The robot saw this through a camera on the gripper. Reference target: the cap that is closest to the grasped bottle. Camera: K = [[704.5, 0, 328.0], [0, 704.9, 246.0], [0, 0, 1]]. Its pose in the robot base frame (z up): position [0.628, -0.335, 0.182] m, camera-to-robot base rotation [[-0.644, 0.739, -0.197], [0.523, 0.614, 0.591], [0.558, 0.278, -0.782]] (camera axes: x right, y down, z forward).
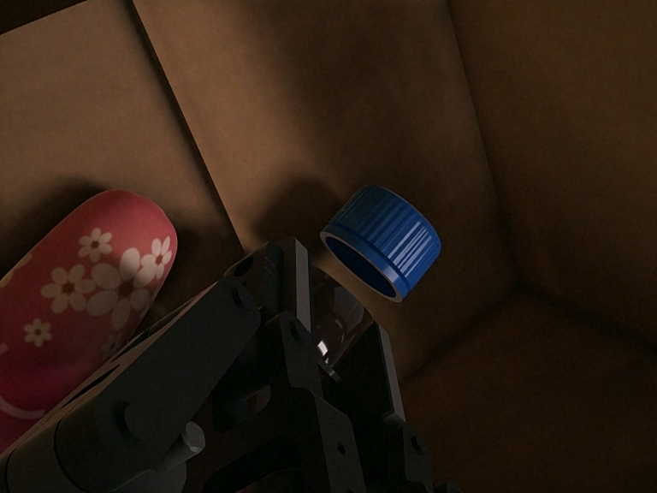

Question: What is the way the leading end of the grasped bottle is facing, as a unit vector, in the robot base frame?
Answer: [-1.00, 0.00, 0.00]
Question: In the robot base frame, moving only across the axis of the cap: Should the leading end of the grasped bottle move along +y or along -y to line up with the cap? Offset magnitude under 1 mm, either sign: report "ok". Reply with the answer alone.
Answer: ok
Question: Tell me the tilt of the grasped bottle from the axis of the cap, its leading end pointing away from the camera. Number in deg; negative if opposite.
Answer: 0
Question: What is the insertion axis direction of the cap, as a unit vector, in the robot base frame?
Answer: [-1.00, 0.00, 0.00]
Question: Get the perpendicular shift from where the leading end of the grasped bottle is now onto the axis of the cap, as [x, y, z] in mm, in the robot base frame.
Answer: [0.0, 0.2, -0.2]
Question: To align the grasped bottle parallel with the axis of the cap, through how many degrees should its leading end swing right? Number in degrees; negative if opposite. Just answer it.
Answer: 0
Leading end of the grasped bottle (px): (338, 292)
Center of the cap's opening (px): (360, 267)
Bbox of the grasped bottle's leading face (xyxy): [304, 262, 373, 322]
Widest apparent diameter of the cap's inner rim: 91 px
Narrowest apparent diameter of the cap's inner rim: 19 px
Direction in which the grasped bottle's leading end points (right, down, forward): [0.65, -0.74, 0.20]
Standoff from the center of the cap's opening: 9.5 mm
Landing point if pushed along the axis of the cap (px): (360, 267)
